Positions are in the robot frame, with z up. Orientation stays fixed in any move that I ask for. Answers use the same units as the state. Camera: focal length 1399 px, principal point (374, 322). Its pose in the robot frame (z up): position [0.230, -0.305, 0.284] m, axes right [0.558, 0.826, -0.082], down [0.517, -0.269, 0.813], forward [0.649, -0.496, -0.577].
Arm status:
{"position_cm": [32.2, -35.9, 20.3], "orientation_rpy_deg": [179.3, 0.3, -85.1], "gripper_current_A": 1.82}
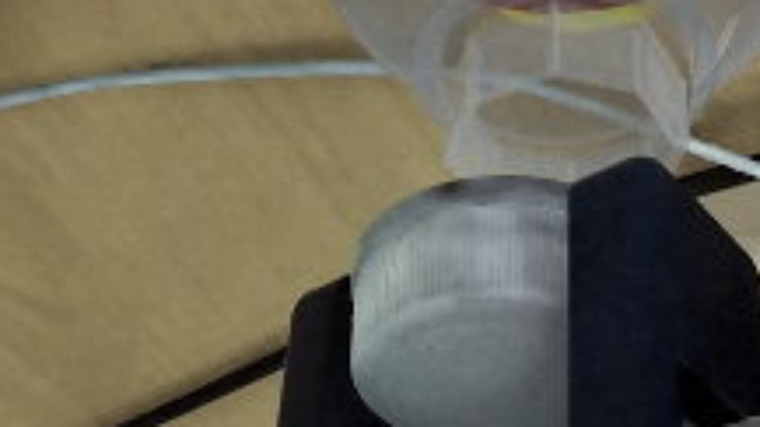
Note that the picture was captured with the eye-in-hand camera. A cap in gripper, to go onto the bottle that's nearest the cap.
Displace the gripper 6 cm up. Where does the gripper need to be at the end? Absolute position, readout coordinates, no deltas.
[32.2, -35.9, 26.3]
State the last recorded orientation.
[179.3, 0.3, -85.1]
